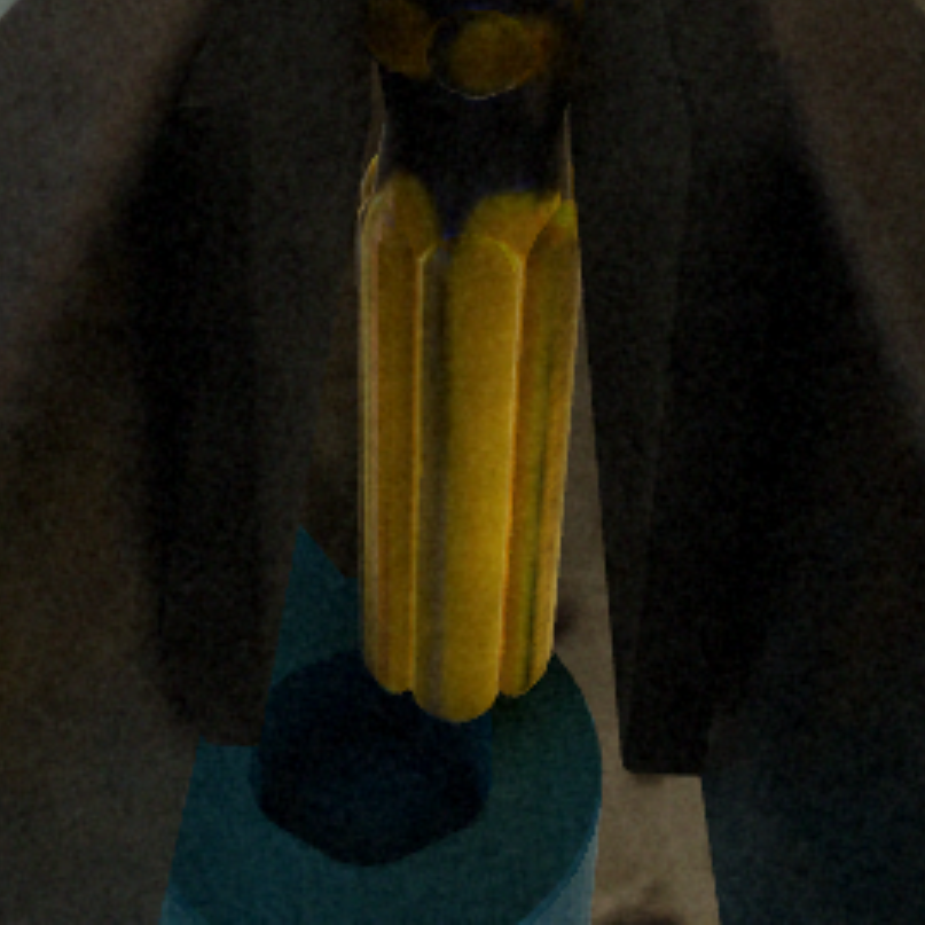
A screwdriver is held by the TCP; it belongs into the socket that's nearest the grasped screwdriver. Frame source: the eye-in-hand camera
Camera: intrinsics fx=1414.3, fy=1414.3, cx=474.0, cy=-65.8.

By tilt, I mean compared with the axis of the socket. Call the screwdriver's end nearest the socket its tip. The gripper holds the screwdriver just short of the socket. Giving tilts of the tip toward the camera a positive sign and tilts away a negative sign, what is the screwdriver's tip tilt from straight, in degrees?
-7°

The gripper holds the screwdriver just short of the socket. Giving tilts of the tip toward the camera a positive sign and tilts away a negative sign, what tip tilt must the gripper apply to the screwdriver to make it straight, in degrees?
+7°

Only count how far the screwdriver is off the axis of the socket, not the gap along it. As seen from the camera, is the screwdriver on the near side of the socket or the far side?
far

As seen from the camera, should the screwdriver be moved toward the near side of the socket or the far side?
near

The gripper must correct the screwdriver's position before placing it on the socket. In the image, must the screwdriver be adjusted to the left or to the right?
To the left
